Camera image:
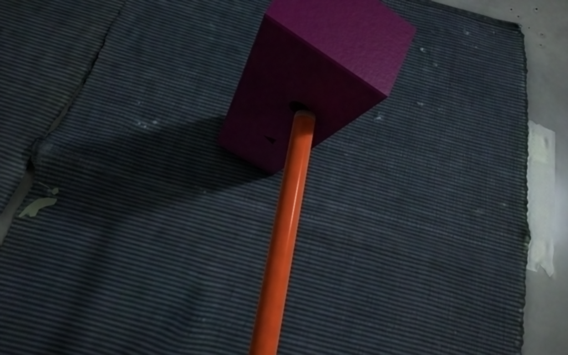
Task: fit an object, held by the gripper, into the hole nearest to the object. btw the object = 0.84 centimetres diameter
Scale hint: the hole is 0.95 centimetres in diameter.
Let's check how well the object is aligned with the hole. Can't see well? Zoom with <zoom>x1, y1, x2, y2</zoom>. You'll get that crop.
<zoom>230, 100, 340, 210</zoom>
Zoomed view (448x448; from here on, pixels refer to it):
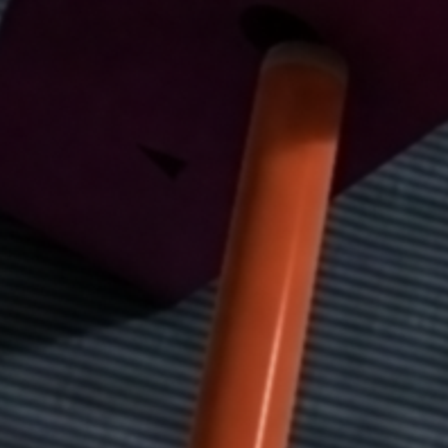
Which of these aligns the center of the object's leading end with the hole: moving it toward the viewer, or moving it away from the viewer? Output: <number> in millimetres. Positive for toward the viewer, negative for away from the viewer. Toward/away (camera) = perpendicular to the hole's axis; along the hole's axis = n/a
-2.4
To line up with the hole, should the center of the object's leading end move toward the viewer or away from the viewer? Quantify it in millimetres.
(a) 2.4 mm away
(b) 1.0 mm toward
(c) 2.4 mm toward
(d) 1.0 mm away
a
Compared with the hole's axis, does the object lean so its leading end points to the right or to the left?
Left
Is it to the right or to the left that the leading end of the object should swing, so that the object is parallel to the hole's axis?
Right
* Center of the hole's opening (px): [282, 37]
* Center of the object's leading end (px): [306, 63]
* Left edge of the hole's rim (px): [239, 14]
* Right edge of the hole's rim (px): [325, 59]
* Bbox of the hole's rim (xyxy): [238, 4, 326, 67]
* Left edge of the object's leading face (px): [264, 52]
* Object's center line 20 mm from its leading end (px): [272, 251]
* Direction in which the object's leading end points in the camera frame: [0.18, -0.93, 0.33]
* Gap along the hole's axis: 2.7 mm
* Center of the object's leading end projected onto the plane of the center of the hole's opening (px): [317, 41]
